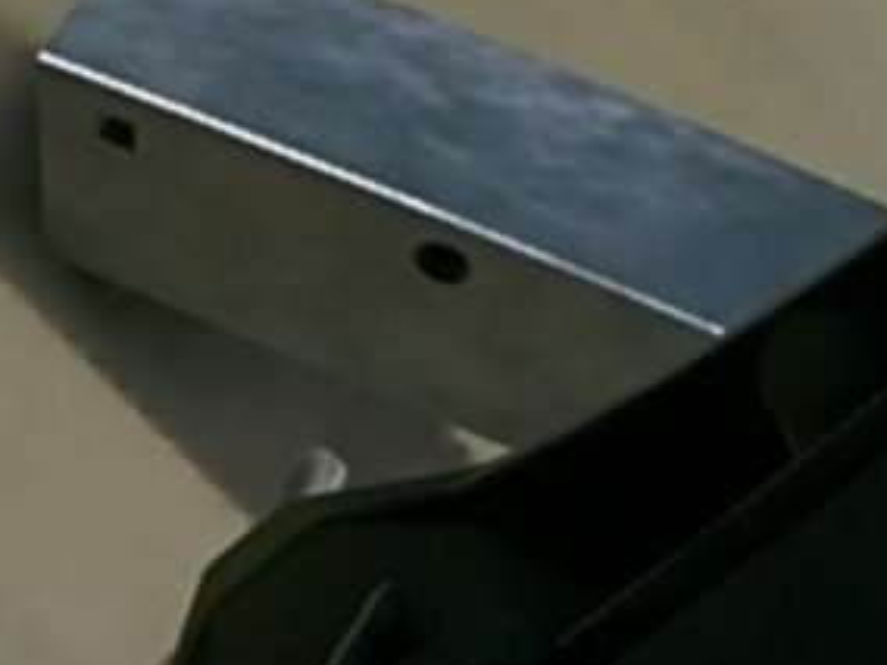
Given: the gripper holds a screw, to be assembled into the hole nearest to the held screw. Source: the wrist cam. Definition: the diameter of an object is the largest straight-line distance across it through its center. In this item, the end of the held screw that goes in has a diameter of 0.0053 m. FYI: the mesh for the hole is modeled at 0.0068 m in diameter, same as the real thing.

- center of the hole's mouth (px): [442, 263]
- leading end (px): [325, 461]
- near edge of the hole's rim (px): [450, 246]
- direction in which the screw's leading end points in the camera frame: [0.43, -0.75, 0.50]
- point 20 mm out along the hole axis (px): [375, 404]
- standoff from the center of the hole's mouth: 31.8 mm
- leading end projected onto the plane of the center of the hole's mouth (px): [438, 225]
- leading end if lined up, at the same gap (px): [332, 496]
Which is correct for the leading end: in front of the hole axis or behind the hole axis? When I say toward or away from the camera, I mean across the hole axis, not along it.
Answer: in front
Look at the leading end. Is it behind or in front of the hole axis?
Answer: in front
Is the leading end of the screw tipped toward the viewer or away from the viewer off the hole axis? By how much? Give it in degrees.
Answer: away, 1 degree
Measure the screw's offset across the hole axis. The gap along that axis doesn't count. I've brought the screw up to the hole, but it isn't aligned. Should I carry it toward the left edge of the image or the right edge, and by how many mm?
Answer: The right edge, 2.1 mm
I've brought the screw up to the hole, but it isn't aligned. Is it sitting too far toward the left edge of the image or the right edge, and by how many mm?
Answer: The left edge, 2.1 mm
